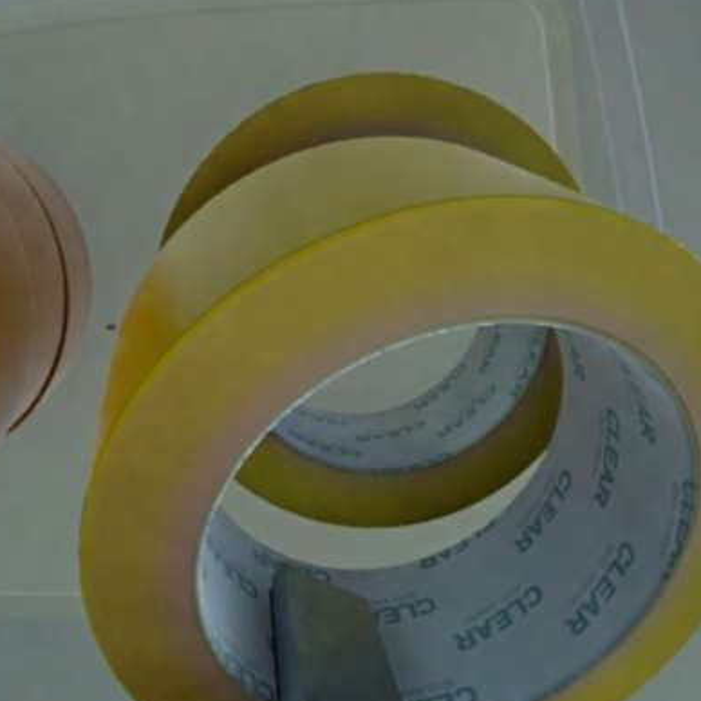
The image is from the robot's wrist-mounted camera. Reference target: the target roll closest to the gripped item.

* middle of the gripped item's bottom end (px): (380, 404)
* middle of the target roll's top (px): (391, 309)
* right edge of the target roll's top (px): (607, 302)
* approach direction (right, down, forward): [-0.11, -0.04, 0.99]
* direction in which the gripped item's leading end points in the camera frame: [-0.17, -0.23, 0.96]
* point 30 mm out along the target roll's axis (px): (418, 330)
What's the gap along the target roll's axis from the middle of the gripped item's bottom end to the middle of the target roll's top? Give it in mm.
Unclear when looking along the axis: probably 6 to 26 mm. A side view would help.
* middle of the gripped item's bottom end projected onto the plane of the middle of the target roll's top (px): (366, 382)
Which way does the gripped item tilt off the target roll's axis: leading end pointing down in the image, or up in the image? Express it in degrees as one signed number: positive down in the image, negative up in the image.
-11.2
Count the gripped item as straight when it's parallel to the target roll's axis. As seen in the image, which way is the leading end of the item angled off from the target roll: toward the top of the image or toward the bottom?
top
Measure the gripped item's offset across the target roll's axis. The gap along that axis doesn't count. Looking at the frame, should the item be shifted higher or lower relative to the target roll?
Higher
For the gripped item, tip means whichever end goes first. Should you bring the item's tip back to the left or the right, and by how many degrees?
The right, 3.7°
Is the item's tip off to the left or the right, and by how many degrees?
The left, 3.7°
